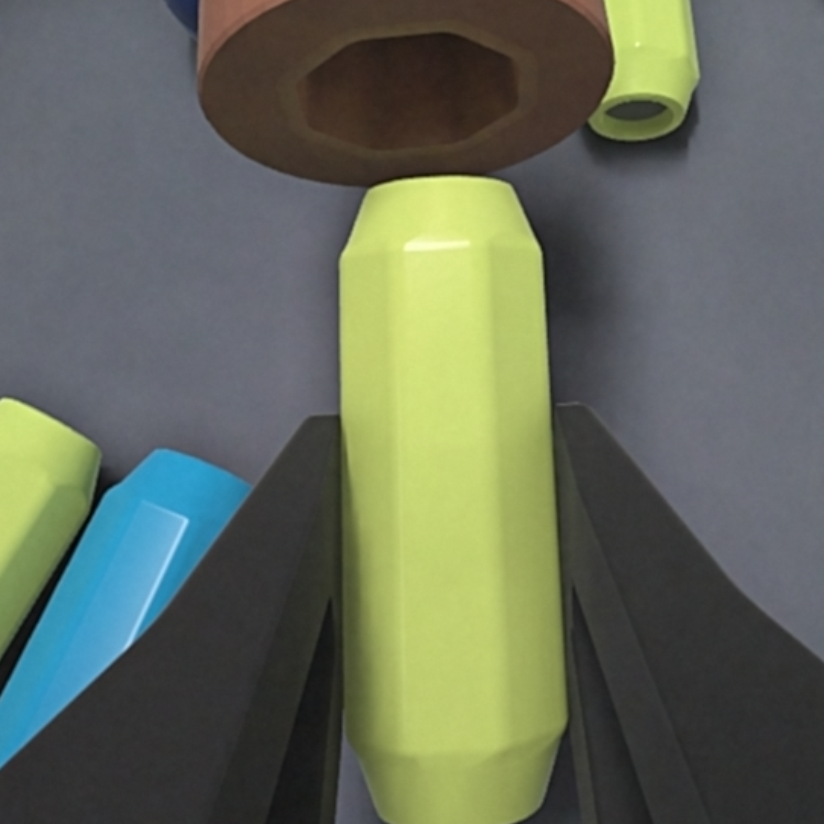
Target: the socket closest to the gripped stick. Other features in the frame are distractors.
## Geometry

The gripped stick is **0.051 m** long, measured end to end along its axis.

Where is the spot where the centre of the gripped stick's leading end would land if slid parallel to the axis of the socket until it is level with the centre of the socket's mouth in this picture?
(435, 140)
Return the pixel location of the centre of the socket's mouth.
(410, 95)
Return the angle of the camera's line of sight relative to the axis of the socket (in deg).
59°
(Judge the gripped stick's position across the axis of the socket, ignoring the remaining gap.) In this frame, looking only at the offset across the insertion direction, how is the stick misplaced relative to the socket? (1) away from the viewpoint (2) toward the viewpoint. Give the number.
1
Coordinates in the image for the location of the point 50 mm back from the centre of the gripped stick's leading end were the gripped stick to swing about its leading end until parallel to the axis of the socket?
(497, 817)
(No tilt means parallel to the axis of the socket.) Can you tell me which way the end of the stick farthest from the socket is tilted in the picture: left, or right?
Left
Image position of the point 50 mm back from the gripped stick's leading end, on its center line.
(459, 787)
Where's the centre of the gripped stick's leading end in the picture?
(439, 188)
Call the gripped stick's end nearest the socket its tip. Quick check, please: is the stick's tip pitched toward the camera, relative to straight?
Yes
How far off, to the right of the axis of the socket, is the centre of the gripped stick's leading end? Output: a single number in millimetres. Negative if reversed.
1.9
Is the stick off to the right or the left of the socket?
It's off to the right.
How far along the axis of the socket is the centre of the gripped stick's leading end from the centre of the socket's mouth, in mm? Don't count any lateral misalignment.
5.1 mm
